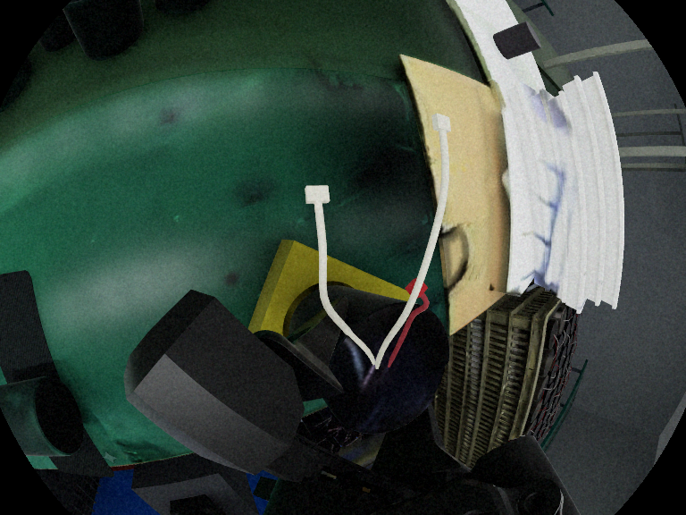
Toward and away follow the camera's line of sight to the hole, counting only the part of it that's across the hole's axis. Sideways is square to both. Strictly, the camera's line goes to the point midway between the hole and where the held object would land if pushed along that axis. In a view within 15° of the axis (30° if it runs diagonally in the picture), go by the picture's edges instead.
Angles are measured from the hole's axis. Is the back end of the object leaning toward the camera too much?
Yes

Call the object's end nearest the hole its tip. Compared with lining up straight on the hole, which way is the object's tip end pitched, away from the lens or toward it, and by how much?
Away from the lens, 9.1°
